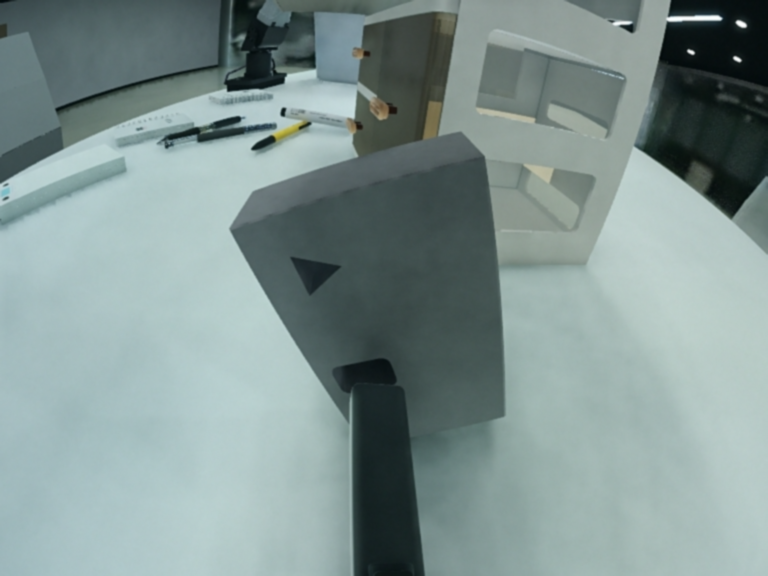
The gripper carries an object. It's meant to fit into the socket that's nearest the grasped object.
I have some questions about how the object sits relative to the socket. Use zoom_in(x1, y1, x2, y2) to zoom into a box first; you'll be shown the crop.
zoom_in(210, 276, 510, 576)
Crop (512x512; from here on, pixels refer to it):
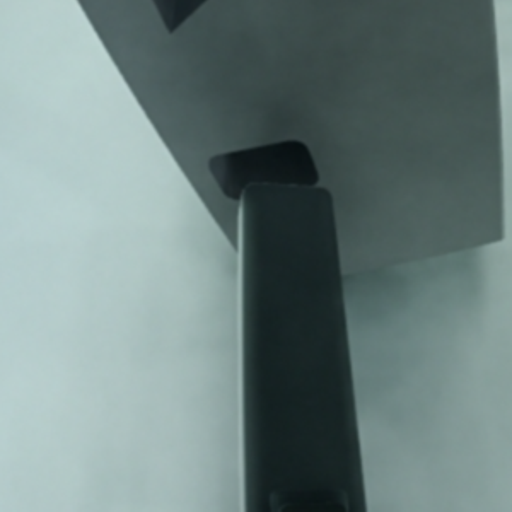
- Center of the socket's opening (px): [264, 172]
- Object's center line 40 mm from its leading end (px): [298, 466]
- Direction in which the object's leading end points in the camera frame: [-0.05, -0.60, 0.80]
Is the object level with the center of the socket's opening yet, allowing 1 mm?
No
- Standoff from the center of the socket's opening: 7 mm
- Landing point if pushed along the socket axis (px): [282, 163]
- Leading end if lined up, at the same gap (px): [264, 206]
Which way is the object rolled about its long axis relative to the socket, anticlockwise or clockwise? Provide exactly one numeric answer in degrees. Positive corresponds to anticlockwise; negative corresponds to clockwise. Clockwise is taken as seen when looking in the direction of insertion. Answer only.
-23
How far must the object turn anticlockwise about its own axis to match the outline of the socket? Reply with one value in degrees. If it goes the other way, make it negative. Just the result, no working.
23
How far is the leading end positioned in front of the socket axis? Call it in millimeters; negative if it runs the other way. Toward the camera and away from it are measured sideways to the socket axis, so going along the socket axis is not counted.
2
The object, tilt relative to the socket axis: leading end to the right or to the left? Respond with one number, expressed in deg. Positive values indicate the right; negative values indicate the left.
0
